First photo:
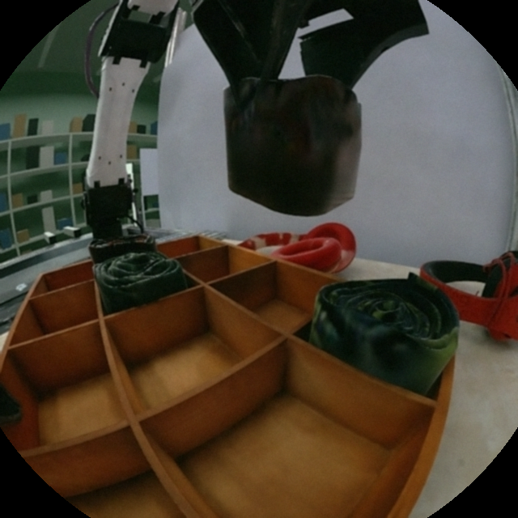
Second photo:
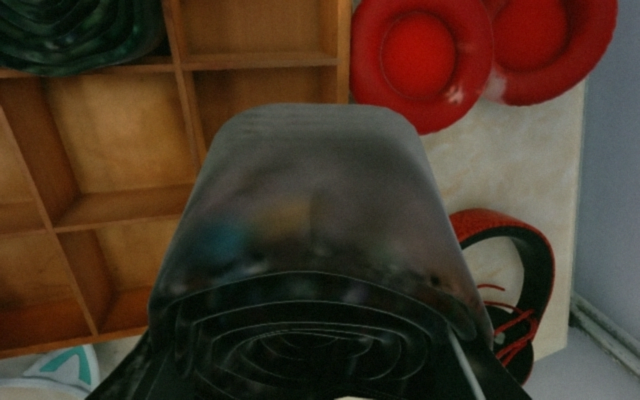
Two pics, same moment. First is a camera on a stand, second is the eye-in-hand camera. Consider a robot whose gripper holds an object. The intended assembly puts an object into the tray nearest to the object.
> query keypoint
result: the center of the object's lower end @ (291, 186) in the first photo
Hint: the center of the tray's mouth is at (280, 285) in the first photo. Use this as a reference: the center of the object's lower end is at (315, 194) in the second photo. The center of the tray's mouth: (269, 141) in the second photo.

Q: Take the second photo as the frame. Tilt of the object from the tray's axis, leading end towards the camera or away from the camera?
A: towards

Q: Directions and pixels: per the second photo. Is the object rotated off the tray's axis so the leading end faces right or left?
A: right
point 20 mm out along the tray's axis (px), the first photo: (281, 261)
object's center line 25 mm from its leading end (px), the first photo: (294, 152)
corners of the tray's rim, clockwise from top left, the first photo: (206, 284), (276, 260), (350, 284), (286, 332)
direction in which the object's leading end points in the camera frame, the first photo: [-0.02, 0.77, 0.64]
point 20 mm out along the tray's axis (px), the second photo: (273, 152)
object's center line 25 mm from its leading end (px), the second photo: (315, 242)
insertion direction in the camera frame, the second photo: [-0.23, -0.45, 0.86]
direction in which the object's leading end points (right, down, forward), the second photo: [0.00, -0.69, 0.72]
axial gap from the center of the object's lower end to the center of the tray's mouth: 74.4 mm
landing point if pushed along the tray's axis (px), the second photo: (287, 139)
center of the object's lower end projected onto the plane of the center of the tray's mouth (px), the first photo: (288, 281)
